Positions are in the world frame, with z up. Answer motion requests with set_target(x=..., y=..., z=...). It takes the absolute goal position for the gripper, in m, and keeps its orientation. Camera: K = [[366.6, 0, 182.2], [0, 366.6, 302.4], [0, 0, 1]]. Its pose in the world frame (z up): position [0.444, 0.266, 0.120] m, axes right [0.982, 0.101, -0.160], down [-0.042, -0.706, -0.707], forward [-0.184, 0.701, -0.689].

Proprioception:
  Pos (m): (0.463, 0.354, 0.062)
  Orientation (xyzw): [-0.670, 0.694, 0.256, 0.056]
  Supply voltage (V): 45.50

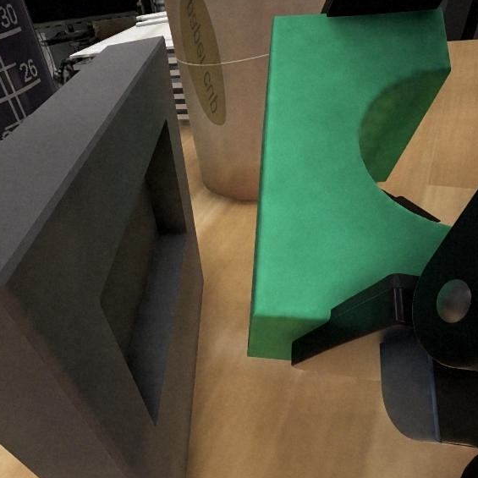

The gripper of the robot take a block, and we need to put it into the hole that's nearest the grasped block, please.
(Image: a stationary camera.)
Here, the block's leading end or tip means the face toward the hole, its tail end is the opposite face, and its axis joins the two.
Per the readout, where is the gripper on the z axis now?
0.062 m
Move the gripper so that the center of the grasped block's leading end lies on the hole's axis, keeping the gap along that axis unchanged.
set_target(x=0.463, y=0.347, z=0.052)
